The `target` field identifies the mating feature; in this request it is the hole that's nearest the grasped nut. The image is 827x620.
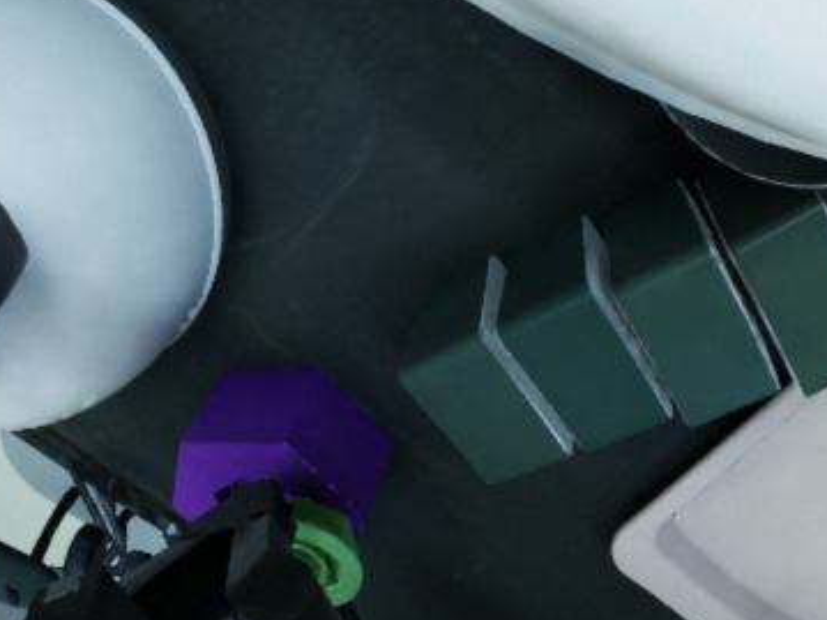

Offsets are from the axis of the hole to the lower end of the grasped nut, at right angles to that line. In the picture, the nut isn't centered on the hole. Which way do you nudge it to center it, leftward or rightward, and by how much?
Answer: Leftward, 14.8 mm

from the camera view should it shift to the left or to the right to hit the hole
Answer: to the left

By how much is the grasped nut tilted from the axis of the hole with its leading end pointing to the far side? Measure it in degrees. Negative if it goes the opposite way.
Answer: 5

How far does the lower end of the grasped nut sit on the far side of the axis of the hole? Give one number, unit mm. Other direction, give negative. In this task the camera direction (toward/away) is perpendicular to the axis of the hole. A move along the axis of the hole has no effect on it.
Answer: -10.2

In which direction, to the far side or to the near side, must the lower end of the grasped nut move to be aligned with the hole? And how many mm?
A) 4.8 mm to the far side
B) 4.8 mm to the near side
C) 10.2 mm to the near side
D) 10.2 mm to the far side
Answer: D

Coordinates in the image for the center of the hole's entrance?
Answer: (262, 513)

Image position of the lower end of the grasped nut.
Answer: (311, 532)

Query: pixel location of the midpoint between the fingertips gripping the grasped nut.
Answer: (288, 543)

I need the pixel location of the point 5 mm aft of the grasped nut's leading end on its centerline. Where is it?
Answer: (306, 545)

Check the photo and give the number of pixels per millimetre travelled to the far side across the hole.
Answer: 2.0

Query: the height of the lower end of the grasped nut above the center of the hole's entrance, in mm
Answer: 6.4

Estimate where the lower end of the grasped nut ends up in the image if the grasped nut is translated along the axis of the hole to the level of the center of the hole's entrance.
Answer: (318, 514)

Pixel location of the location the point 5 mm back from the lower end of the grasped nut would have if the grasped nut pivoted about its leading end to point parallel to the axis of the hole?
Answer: (306, 546)

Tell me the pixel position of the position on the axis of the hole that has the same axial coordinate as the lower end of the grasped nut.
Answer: (254, 530)

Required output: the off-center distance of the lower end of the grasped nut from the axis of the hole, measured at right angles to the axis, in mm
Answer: 17.9
